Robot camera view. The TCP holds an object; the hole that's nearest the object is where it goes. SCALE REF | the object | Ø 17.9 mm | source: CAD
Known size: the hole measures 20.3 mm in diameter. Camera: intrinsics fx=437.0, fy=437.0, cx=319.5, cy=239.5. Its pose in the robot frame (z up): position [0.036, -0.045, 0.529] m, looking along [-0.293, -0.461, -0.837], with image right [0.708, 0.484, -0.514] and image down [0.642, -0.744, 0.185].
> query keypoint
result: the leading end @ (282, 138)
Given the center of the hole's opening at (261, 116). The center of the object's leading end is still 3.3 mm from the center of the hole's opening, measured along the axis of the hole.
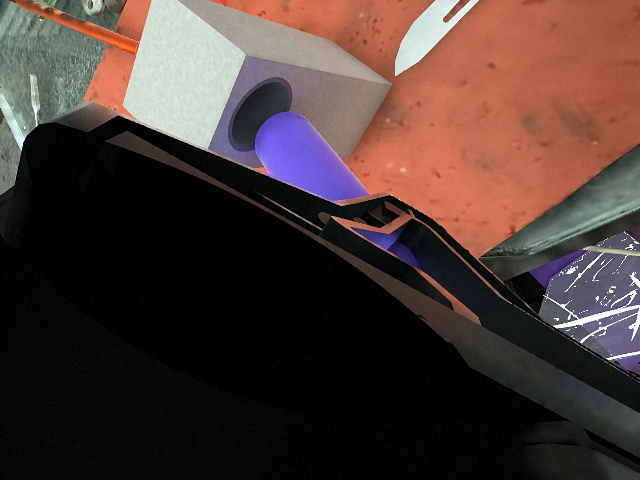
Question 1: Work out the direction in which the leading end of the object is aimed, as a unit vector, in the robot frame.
[-0.90, -0.01, -0.44]

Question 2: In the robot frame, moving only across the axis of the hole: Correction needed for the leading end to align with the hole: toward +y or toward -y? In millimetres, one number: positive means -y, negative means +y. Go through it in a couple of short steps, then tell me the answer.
Move toward the bottom of the picture ≈ -0.9 mm, along [0.00, -0.93, 0.36]
Move further from the camera ≈ -10.7 mm, along [0.00, -0.36, -0.93]
y: -0.9 × -0.93 + -10.7 × -0.36 = 4.7 mm
=> -4.7

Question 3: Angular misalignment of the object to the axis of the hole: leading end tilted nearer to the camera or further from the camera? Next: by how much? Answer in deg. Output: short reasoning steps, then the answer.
If it were straight, the object would be seen about 61° from end-on
It's seen about 37° from end-on
Its tail end leans 61 - 37 = 24° nearer to the camera, so its leading end points further from the camera
=> further, 24°

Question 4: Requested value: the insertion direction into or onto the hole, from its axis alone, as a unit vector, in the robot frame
[-1.00, 0.00, 0.00]

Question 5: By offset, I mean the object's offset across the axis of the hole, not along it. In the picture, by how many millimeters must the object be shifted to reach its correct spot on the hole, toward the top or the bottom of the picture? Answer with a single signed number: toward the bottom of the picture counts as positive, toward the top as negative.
-0.9 mm

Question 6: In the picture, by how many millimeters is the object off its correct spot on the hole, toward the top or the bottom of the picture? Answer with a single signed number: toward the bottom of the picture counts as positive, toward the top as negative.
+0.9 mm

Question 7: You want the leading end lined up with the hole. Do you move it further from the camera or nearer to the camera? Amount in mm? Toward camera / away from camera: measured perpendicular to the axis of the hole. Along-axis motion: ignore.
nearer, 10.7 mm
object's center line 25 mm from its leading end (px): (318, 187)
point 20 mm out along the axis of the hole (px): (313, 159)
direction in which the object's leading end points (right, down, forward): [-0.42, -0.65, 0.64]
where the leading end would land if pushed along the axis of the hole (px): (275, 132)
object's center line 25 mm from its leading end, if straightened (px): (344, 190)
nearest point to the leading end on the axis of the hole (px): (269, 123)
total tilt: 26°
